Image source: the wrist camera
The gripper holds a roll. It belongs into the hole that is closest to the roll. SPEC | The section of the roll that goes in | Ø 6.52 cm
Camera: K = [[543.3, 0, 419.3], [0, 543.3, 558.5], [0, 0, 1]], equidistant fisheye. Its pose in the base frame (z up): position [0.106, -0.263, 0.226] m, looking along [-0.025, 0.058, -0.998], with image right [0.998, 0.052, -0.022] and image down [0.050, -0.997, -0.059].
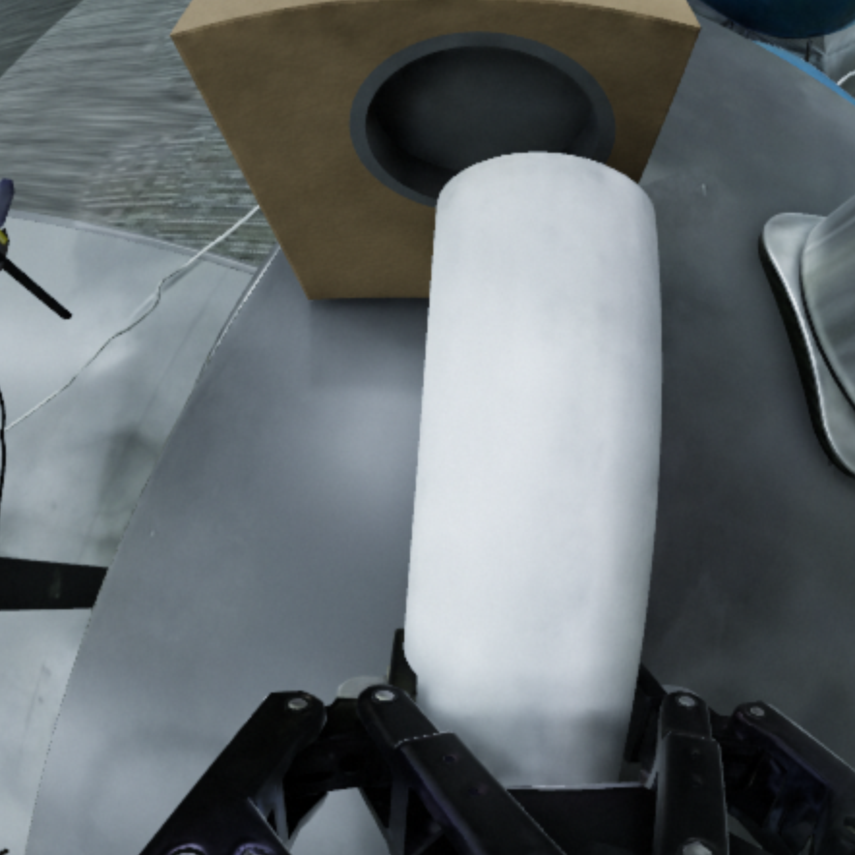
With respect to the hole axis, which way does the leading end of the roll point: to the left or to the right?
Right
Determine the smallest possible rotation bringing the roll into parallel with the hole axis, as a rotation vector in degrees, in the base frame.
[-8, 0, 1]
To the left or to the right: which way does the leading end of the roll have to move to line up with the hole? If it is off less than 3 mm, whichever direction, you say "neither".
Left
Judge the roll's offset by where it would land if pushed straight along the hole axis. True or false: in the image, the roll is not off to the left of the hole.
True
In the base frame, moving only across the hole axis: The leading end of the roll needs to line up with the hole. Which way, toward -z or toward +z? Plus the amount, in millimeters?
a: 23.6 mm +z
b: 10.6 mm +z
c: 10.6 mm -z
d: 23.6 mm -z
b
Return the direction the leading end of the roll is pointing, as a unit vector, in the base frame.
[0.02, 0.99, 0.14]
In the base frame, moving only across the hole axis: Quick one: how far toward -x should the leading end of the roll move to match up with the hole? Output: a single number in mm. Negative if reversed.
+19.7
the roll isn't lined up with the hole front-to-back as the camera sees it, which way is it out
back, away from the camera
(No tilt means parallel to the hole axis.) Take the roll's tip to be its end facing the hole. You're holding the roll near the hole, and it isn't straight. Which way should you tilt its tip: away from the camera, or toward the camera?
away
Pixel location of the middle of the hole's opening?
(481, 136)
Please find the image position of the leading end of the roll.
(545, 215)
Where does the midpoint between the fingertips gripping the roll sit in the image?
(506, 657)
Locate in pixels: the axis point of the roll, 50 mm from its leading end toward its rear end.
(542, 369)
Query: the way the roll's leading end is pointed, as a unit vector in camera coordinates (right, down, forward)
[0.07, -0.99, -0.08]
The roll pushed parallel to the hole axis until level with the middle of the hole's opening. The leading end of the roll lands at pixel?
(541, 165)
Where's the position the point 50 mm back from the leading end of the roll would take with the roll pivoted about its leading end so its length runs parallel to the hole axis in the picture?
(552, 361)
